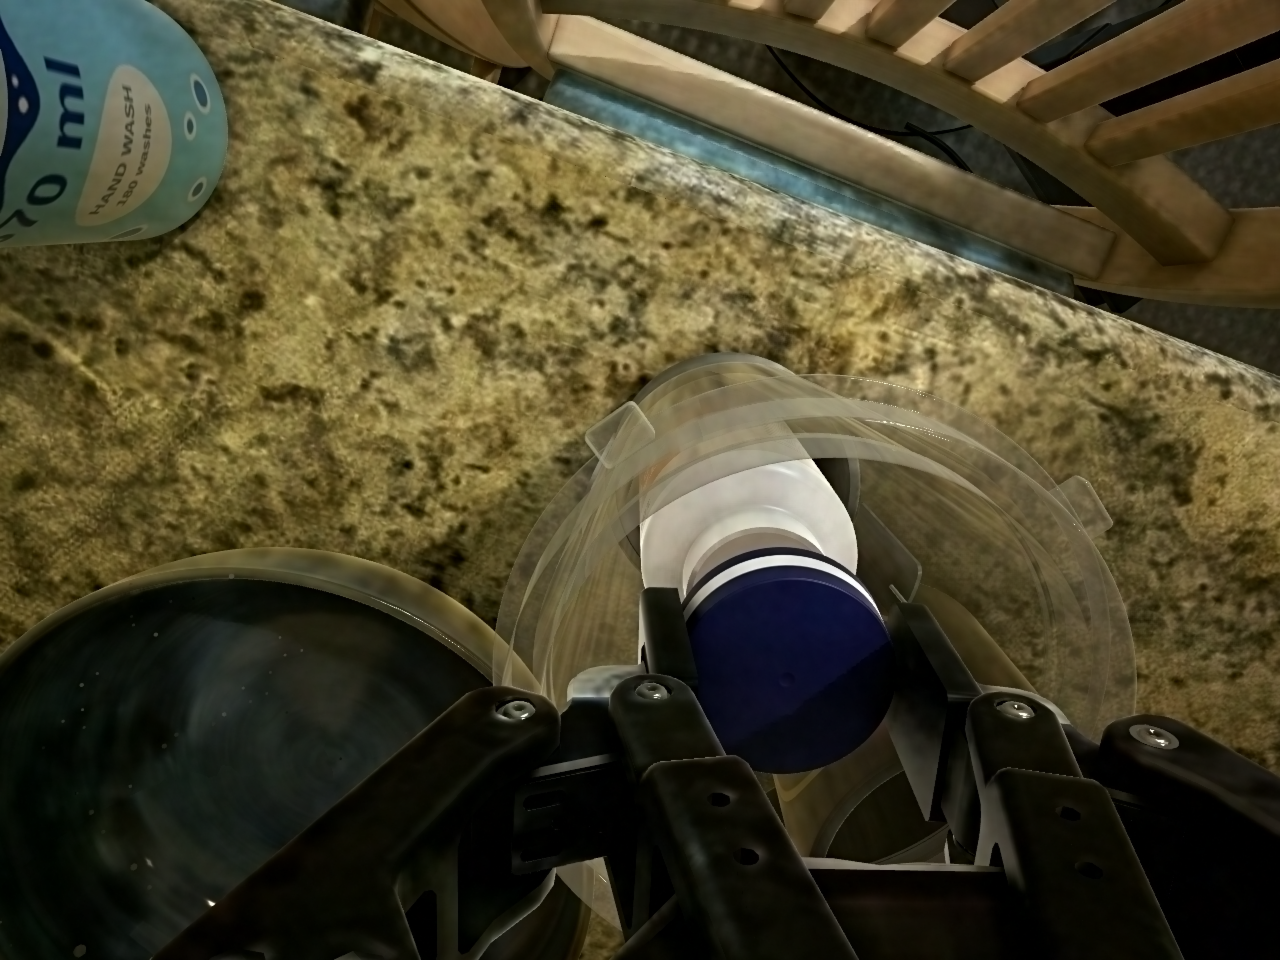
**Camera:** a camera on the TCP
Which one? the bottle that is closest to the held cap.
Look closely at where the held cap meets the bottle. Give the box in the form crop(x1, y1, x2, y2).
crop(590, 410, 970, 790)
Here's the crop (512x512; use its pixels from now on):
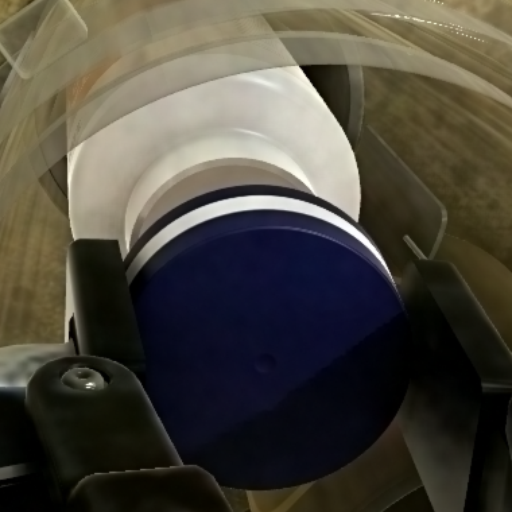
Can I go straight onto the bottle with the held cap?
Not yet. Move the held cap 1.7 mm to the near side. Then push it straight on.
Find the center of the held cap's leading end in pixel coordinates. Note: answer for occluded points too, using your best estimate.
[250, 316]
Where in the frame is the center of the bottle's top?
[230, 254]
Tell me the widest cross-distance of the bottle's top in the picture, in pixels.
205 px
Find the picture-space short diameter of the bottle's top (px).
186 px
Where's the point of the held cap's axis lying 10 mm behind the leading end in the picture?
[261, 351]
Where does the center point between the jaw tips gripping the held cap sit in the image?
[249, 307]
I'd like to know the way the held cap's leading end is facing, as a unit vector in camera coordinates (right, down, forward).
[0.00, -0.29, 0.96]
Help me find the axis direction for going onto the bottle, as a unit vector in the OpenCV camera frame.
[-0.01, -0.28, 0.96]
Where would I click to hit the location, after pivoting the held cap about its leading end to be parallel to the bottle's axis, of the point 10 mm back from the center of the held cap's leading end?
[261, 350]
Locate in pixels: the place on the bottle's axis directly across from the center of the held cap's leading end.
[247, 306]
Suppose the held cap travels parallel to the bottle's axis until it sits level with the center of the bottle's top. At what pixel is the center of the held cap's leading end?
[233, 263]
